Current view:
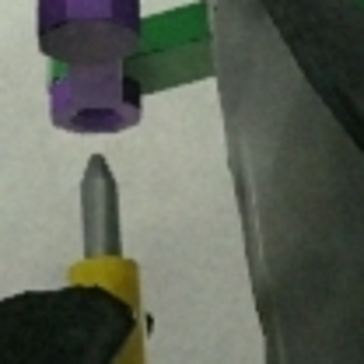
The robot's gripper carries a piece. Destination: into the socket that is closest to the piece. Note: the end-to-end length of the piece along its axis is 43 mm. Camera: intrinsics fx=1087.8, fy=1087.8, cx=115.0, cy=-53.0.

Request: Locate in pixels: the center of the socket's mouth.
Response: x=96, y=117
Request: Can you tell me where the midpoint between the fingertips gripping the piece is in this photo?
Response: x=83, y=282
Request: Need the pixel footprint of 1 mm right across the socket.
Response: 5.1
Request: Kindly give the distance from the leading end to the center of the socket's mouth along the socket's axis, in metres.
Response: 0.005
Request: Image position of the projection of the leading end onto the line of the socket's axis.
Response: x=97, y=142
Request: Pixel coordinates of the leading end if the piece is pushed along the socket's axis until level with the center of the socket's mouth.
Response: x=96, y=131
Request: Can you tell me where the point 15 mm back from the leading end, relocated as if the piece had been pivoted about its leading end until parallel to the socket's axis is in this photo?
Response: x=99, y=229
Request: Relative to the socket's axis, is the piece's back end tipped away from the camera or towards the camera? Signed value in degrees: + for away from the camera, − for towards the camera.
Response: 0.3
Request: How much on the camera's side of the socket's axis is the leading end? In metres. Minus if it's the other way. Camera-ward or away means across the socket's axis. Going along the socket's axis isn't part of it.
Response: -0.007
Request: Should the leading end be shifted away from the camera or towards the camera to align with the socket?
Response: Towards
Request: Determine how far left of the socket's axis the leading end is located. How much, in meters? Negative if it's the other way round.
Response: 0.000
